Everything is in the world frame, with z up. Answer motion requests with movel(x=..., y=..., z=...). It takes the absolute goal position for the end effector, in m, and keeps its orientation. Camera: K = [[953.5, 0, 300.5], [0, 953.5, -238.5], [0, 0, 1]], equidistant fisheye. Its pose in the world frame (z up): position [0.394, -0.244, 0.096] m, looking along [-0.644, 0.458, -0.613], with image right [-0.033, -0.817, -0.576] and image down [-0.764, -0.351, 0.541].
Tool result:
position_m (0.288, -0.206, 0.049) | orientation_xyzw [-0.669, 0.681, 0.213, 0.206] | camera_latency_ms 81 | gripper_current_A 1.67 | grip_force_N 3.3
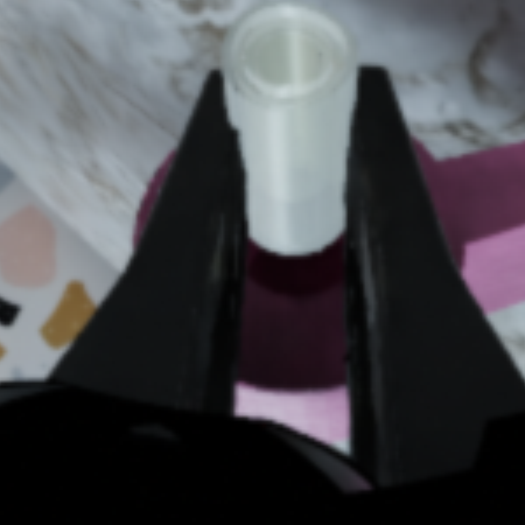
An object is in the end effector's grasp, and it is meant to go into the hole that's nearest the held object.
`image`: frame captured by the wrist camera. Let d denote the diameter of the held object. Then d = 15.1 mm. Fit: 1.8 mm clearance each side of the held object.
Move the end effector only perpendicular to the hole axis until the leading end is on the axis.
movel(x=0.288, y=-0.207, z=0.050)
